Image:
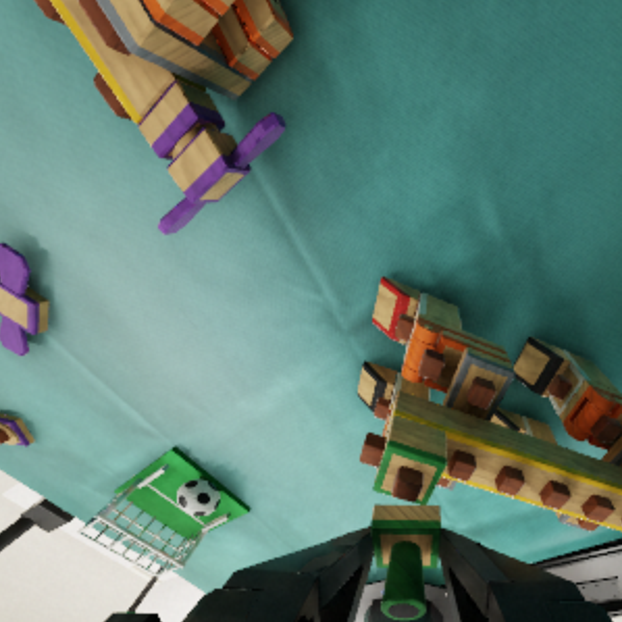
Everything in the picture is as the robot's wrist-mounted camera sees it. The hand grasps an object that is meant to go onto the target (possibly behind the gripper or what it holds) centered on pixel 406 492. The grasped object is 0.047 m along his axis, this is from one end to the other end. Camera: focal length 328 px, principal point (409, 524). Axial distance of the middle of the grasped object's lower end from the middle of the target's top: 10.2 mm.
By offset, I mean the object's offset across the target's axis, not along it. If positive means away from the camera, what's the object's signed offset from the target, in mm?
+13.1 mm
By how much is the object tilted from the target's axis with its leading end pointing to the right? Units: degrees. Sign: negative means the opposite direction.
-2
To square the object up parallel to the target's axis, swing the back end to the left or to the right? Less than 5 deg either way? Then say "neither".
neither
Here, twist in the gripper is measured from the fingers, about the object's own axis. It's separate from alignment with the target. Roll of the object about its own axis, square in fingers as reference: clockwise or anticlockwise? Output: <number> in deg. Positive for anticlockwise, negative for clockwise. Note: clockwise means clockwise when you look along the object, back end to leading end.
+1
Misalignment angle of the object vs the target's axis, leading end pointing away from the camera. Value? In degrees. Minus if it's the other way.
-3
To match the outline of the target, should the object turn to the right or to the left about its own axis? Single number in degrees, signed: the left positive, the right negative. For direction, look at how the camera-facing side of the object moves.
-18
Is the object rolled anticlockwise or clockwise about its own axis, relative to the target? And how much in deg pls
anticlockwise, 18 deg
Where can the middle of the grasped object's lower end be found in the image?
(407, 525)
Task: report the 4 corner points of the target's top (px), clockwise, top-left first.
(398, 479), (423, 486), (414, 504), (391, 498)
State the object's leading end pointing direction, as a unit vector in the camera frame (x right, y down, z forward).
[0.03, -0.74, 0.67]
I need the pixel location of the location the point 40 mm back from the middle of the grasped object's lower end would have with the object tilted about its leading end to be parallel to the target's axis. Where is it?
(401, 593)
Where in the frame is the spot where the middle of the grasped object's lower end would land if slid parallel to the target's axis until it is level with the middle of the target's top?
(408, 511)
